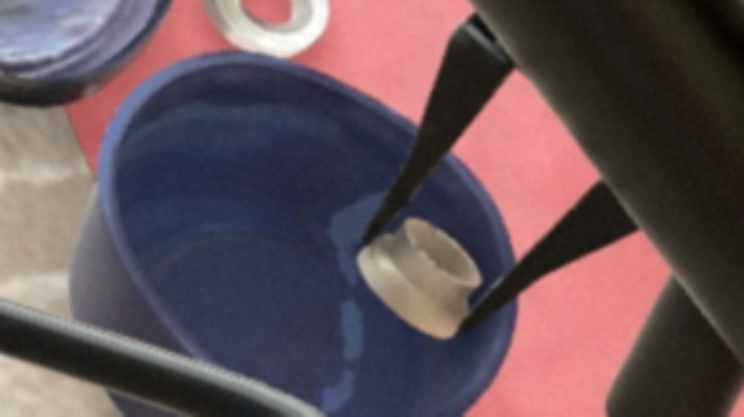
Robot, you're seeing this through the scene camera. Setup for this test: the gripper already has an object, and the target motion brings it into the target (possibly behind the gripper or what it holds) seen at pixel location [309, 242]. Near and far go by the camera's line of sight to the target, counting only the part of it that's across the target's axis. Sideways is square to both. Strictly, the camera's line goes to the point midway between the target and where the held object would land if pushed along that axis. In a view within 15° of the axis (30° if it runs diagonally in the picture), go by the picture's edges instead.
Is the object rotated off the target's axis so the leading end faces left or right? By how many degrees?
2° left
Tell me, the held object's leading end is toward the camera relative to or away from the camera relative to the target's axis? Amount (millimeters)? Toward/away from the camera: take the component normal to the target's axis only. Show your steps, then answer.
Leading end at (406, 294), target at (309, 242)
Gap along the axis ≈ 20.5 mm
Pushed straight in, it lands at (378, 327)
Its miss has a component of 21.8 px toward the camera
Scale that way ≈ 2.46 px/mm
Offset = 21.8 / 2.46 = 8.9 mm
=> 8.9 mm toward
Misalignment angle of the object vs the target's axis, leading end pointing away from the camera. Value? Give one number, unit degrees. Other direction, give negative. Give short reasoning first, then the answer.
Leading end at (406, 294)
10 mm back along its center line: (426, 271)
If it were straight, that would be at (419, 277)
The difference has a component of 12.2 px away from the camera
At about 2.47 px/mm, that's 12.2 / 2.47 = 4.9 mm
Its back end leans asin(4.9 / 10) = 29° that way, so its leading end points toward the camera
=> -29
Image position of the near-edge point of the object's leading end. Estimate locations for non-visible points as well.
(394, 311)
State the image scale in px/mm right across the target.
3.2
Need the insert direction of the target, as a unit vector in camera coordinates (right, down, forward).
[-0.41, 0.56, 0.72]
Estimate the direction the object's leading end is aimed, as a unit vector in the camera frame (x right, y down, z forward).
[-0.62, 0.73, 0.29]
